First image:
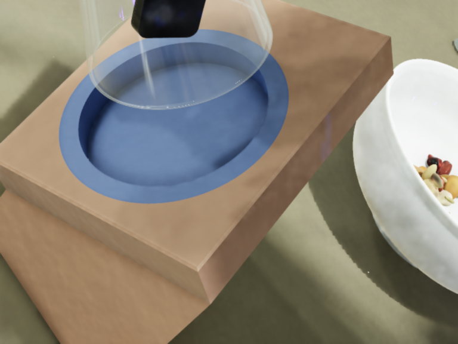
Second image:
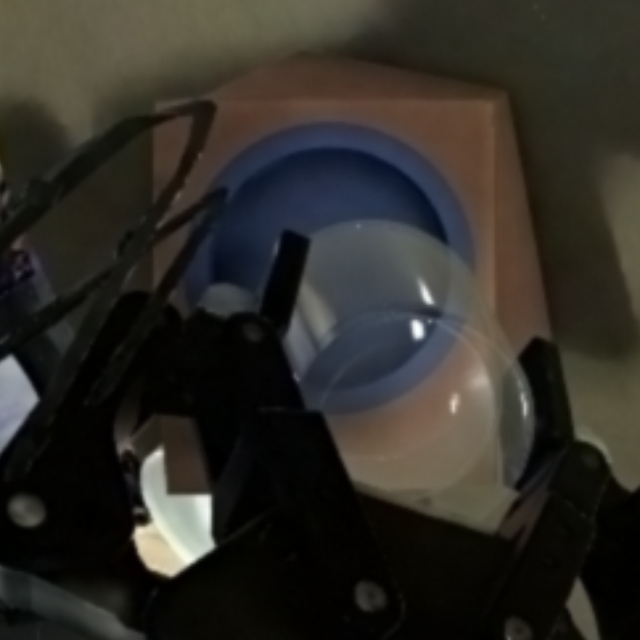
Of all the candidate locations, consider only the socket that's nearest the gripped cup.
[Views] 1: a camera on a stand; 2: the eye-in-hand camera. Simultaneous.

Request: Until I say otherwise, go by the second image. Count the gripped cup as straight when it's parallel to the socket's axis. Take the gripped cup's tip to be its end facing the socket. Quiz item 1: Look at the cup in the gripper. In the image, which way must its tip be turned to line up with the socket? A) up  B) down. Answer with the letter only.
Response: B
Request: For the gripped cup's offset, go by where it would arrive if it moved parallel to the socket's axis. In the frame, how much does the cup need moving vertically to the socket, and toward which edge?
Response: 22.8 mm, toward the top edge
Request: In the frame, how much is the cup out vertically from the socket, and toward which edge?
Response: 22.8 mm, toward the bottom edge
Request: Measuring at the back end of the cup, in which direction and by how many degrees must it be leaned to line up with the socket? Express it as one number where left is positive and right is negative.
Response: +3°
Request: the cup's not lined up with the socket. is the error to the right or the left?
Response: to the right
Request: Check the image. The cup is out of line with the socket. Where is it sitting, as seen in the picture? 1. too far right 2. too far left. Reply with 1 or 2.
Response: 1
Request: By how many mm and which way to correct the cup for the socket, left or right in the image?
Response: 12.0 mm left
